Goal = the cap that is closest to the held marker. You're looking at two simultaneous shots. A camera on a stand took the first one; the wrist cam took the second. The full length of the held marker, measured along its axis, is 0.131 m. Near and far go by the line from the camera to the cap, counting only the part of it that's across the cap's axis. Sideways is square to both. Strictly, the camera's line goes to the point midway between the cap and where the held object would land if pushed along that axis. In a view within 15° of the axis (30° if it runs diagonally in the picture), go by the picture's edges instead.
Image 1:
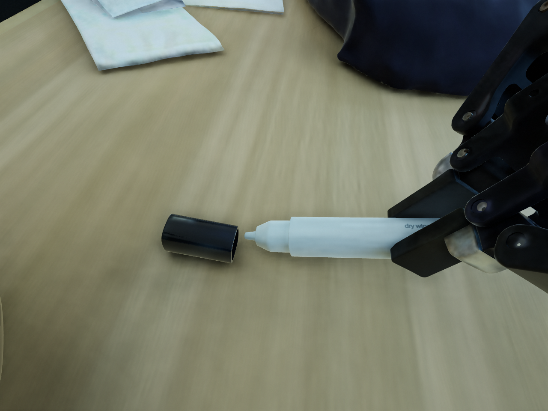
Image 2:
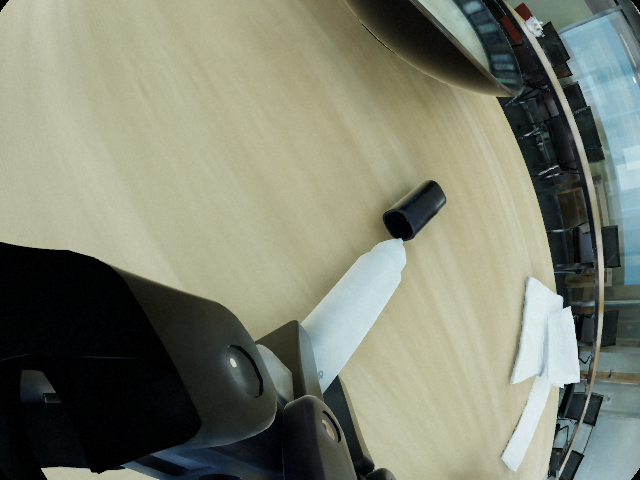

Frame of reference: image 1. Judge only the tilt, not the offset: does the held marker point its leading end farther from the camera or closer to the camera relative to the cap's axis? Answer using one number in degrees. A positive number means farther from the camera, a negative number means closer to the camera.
13.1
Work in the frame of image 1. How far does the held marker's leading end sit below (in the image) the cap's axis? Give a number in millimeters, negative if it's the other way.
-5.4
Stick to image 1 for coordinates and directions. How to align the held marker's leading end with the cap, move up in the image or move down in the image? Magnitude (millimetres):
Down, 5.4 mm
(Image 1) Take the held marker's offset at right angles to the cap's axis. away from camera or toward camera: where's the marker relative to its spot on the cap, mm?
away from camera, 3.1 mm
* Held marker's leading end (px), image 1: (244, 235)
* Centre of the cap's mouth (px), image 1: (235, 244)
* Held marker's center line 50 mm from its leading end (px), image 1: (341, 237)
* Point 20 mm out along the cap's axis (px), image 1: (273, 251)
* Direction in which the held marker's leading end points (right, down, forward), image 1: [-0.97, 0.00, 0.23]
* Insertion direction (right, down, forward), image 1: [-0.98, -0.18, 0.03]
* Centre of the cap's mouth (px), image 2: (398, 225)
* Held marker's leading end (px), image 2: (400, 240)
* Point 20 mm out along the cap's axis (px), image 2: (373, 248)
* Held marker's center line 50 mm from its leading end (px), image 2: (349, 309)
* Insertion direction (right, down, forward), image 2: [0.72, -0.53, 0.44]
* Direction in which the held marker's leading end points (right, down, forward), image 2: [0.57, -0.49, 0.66]
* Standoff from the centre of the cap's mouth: 3.5 mm
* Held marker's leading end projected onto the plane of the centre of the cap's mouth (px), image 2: (404, 236)
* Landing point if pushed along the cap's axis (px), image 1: (237, 234)
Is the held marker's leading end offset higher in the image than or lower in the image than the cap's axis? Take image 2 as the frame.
Lower
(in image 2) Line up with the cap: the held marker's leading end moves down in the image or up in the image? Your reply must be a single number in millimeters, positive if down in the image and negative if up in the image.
-5.8
